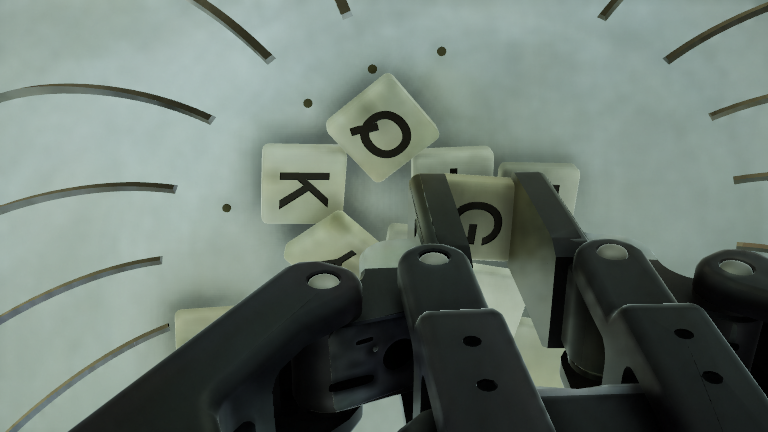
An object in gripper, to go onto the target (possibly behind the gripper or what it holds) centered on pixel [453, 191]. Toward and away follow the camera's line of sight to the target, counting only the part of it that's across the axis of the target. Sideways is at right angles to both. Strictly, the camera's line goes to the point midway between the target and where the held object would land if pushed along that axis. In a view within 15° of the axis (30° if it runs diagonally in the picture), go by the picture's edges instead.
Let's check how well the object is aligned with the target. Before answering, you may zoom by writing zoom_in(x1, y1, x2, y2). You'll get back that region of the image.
zoom_in(380, 90, 590, 300)
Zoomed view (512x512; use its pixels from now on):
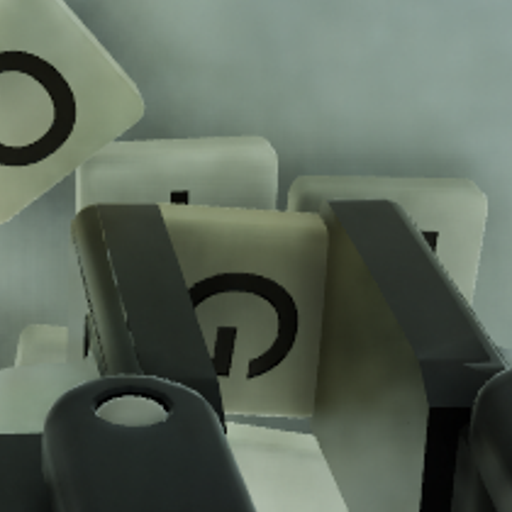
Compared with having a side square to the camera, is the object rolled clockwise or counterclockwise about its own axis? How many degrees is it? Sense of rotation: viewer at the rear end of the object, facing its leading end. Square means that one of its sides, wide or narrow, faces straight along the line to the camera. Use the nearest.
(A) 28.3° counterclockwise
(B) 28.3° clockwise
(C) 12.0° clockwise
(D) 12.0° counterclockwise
B
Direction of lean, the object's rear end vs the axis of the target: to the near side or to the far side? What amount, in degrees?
0.3° to the far side
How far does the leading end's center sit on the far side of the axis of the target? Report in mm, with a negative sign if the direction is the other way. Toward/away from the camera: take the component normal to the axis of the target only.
1.8
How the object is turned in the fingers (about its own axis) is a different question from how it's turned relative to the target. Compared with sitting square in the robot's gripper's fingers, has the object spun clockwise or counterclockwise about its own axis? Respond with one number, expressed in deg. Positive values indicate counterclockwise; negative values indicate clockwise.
-5.3
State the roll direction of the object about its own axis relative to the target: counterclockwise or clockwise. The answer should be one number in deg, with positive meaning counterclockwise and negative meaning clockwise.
-6.8
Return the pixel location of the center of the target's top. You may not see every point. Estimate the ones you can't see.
(179, 247)
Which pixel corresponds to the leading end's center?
(226, 301)
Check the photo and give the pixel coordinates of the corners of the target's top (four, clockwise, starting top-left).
(80, 158), (282, 149), (273, 331), (80, 341)
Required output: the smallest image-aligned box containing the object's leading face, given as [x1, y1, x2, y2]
[110, 198, 345, 398]
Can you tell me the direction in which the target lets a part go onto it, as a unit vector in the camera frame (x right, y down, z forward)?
[-0.09, -0.43, 0.90]
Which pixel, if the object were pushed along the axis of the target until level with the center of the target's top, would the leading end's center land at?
(205, 254)
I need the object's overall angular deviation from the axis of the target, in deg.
0.9
